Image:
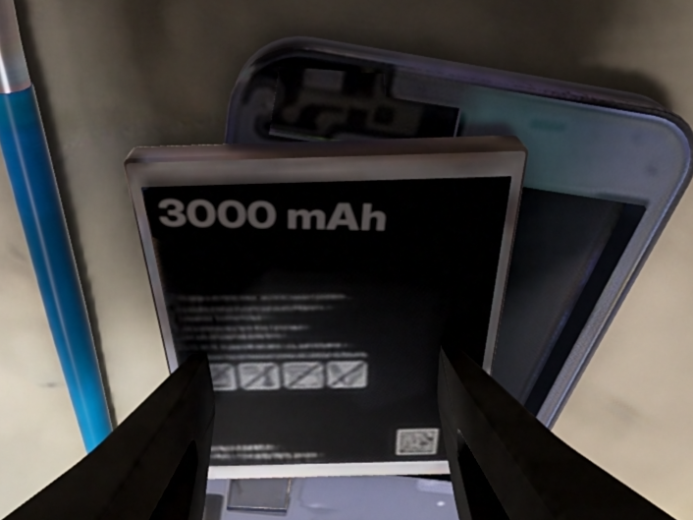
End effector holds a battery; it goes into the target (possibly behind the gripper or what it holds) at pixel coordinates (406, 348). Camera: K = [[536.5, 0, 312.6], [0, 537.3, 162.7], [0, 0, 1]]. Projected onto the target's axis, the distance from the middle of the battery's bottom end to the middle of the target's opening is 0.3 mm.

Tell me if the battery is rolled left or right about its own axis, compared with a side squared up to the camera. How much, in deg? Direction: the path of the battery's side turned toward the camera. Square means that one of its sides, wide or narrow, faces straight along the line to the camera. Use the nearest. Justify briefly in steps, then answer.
Across its leading end, its midline runs from (169, 329) to (490, 321)
Square to the camera, that would run from (169, 330) to (490, 320)
So it's rolled about 0°
=> 0°

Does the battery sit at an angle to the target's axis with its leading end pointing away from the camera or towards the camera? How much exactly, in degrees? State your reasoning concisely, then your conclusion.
If it were straight, the battery would be seen about 44° from end-on
It's seen about 44° from end-on
Its back end leans 44 - 44 = 0°
=> 0°

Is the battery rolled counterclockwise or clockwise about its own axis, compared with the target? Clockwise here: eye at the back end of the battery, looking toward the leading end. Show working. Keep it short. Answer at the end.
Across its leading end, its midline runs from (169, 329) to (490, 321)
Matched to the target, that would run from (167, 304) to (483, 345)
So it's rolled about 12° counterclockwise
=> Counterclockwise

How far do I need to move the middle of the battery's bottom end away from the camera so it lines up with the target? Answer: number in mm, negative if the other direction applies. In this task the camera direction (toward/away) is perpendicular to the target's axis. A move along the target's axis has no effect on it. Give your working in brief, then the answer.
Leading end at (329, 325), target at (406, 348)
Gap along the axis ≈ 0.3 mm
Pushed straight in, it lands at (329, 324)
Its miss has a component of 32.5 px towards the camera
Scale that way ≈ 3.77 px/mm
Offset = 32.5 / 3.77 = 8.6 mm
=> 8.6
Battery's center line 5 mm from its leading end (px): (329, 344)
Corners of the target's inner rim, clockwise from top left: (268, 145), (650, 205), (499, 488), (221, 457)
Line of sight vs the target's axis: 47°
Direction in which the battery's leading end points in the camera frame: [0.00, -0.46, 0.89]
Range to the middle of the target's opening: 11.5 cm
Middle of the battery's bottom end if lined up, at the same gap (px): (406, 350)
